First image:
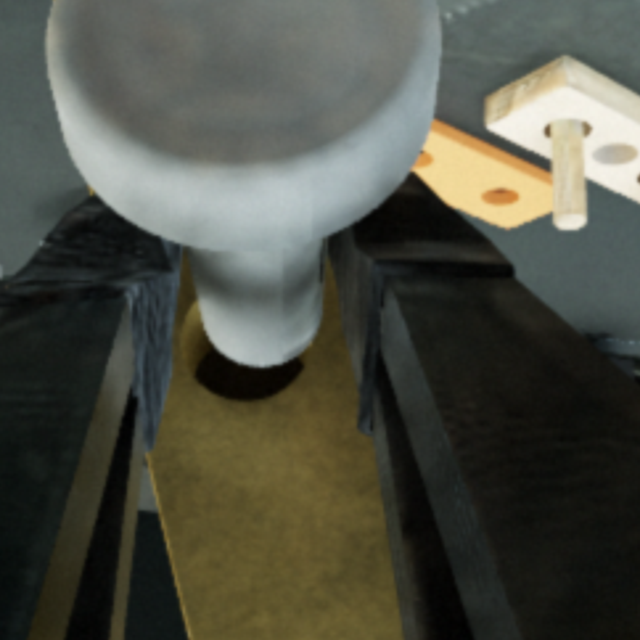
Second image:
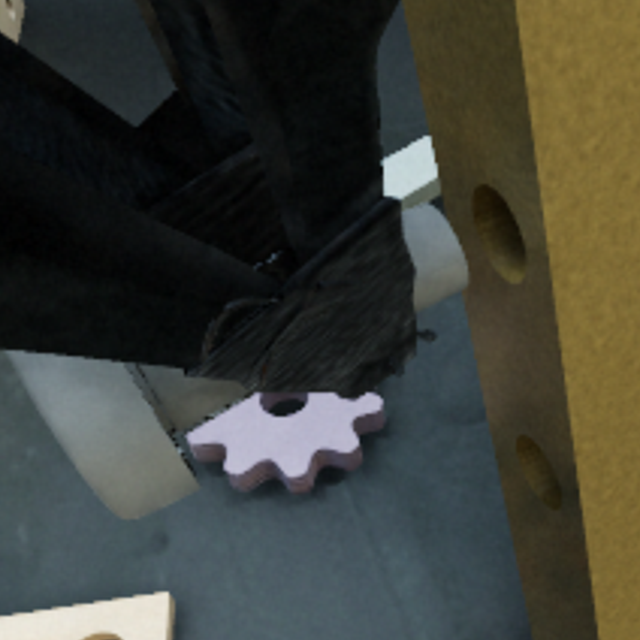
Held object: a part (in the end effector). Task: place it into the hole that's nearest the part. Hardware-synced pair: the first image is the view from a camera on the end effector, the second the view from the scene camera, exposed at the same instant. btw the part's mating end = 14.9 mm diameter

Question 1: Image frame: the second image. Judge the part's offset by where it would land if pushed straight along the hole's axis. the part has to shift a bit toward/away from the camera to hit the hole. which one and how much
toward, 2 mm
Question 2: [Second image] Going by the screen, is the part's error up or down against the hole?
The error is up on the screen.
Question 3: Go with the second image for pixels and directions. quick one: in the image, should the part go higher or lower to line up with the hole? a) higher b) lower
b
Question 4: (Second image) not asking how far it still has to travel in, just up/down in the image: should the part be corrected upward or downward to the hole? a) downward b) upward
a
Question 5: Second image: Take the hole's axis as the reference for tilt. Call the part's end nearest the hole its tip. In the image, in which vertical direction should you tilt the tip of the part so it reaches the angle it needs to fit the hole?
Down
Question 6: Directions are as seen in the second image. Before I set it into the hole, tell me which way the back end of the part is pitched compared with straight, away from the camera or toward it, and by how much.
Away from the camera by 2°
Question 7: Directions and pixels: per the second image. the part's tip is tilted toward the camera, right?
yes
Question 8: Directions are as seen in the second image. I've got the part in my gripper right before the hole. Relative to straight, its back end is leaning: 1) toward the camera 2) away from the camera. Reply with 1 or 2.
2
